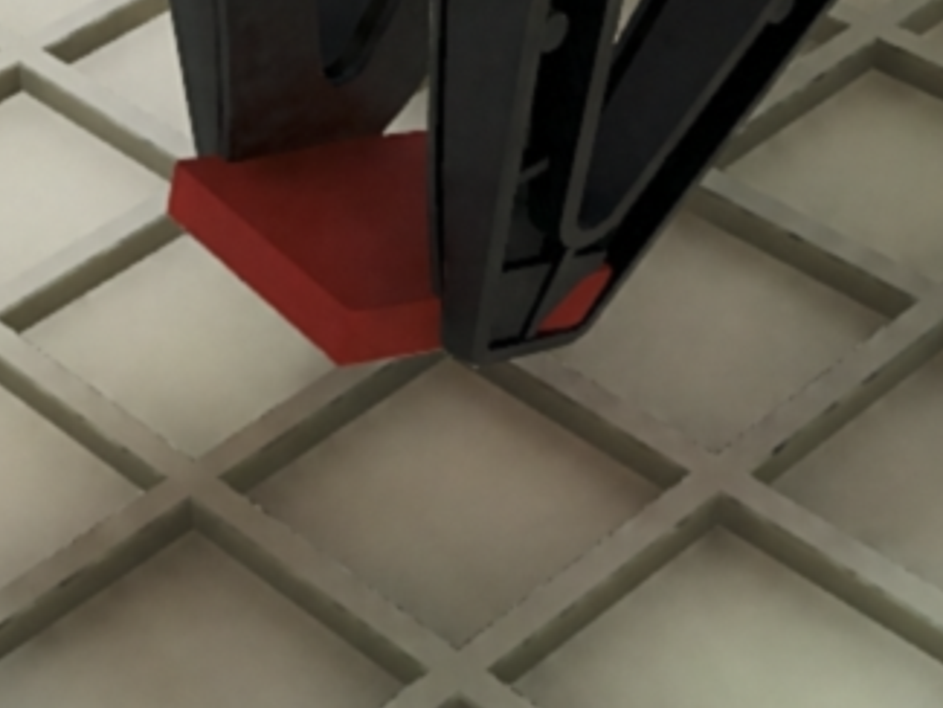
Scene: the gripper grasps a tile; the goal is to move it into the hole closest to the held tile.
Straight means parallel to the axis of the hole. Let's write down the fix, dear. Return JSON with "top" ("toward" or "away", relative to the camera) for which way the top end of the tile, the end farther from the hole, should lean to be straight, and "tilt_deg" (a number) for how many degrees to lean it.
{"top": "toward", "tilt_deg": 12}
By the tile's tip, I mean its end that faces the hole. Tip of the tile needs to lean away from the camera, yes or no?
Yes
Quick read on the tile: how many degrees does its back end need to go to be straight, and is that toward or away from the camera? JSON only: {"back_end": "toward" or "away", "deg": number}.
{"back_end": "toward", "deg": 12}
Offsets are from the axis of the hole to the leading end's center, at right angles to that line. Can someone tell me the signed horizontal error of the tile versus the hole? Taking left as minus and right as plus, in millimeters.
-5.5 mm
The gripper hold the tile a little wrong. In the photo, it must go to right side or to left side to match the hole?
Right side
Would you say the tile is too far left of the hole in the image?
Yes
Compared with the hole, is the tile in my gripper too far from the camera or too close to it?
It's too far from the camera.
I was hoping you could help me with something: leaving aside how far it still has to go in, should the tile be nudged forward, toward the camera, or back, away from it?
forward
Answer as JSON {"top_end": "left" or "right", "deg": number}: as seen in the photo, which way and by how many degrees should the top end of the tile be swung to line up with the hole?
{"top_end": "left", "deg": 12}
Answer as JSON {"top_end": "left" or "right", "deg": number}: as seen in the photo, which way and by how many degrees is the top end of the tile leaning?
{"top_end": "right", "deg": 12}
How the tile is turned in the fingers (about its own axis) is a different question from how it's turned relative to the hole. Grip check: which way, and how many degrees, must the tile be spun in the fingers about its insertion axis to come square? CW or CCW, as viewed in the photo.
CCW 10°
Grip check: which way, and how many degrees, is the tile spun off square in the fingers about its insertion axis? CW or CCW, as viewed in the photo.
CW 10°
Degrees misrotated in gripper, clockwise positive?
+10°
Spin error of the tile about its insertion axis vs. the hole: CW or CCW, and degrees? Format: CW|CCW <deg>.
CW 11
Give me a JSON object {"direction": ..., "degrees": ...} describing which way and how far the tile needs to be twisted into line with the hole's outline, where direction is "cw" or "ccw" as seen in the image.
{"direction": "ccw", "degrees": 11}
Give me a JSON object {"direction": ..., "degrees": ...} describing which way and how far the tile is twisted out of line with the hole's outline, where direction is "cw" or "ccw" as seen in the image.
{"direction": "cw", "degrees": 11}
